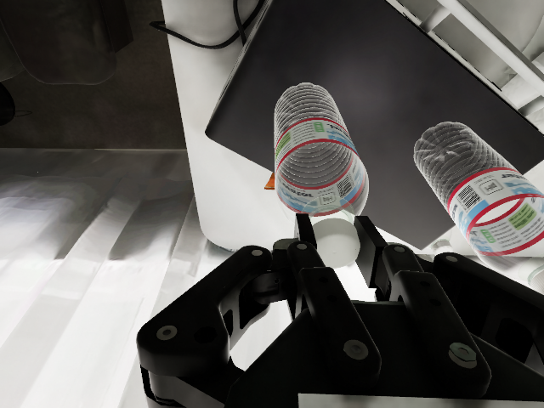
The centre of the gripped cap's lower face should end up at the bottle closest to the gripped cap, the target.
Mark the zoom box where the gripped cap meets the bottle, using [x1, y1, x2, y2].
[280, 170, 380, 270]
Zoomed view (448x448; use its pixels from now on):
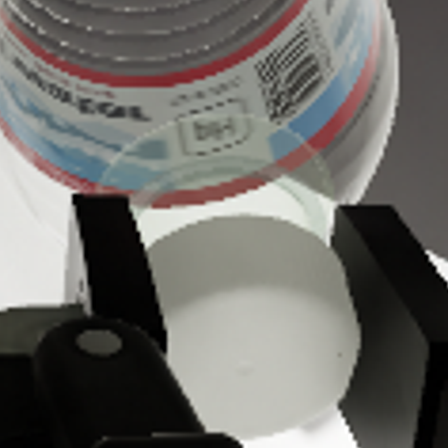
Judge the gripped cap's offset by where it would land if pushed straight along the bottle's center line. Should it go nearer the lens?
No
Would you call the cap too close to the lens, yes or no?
Yes
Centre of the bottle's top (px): (219, 247)
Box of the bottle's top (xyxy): [109, 162, 330, 324]
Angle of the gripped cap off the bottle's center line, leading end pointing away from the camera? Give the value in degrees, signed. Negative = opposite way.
0
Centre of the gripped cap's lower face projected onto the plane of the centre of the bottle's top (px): (215, 228)
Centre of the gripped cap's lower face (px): (230, 300)
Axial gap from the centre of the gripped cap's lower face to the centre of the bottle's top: 13.3 mm
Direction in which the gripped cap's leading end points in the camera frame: [0.01, -0.61, 0.79]
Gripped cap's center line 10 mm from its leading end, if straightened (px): (243, 361)
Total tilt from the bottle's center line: 0°
